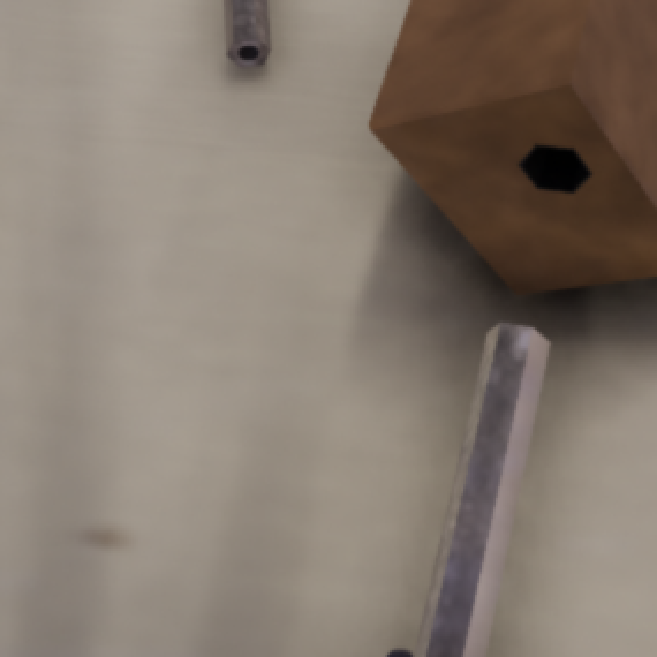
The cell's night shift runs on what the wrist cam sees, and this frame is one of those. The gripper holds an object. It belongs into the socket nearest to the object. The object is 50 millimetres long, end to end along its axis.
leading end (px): [519, 337]
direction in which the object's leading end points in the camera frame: [0.21, -0.89, 0.40]
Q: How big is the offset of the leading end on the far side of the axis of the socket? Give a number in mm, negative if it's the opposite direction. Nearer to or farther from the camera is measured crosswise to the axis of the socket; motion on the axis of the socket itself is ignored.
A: 0.5
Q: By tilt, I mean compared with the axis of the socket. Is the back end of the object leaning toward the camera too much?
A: No
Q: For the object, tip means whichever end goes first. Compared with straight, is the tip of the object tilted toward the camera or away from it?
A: The tip is tilted 8° toward the camera.
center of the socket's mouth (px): [555, 169]
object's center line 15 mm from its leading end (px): [482, 504]
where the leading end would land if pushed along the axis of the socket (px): [557, 173]
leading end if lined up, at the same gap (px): [516, 333]
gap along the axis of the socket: 18.1 mm
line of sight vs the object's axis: 69°
